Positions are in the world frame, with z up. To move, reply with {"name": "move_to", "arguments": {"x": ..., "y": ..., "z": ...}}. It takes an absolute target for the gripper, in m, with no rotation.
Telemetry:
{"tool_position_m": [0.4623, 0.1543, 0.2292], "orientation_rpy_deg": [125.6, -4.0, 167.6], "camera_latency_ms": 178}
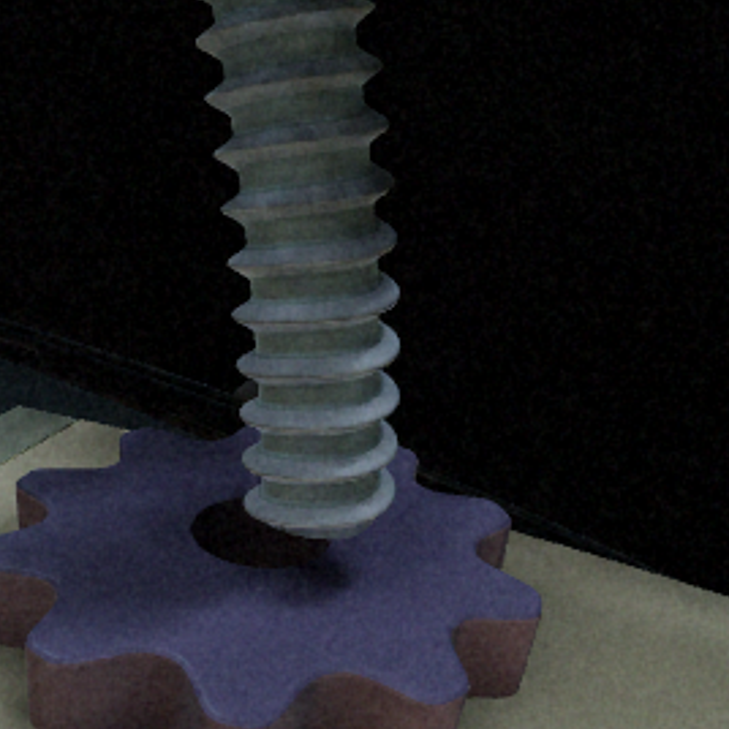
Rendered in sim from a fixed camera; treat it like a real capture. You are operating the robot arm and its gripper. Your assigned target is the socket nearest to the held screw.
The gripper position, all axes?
[0.4623, 0.1543, 0.2292]
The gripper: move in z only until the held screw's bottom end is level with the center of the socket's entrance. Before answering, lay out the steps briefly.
Now at [0.4623, 0.1543, 0.2292]
Move by [0.0000, 0.0000, -0.0057]
x: 0.4623 + 0.0000 = 0.4623
y: 0.1543 + 0.0000 = 0.1543
z: 0.2292 - 0.0057 = 0.2235
=> {"name": "move_to", "arguments": {"x": 0.4623, "y": 0.1543, "z": 0.2235}}
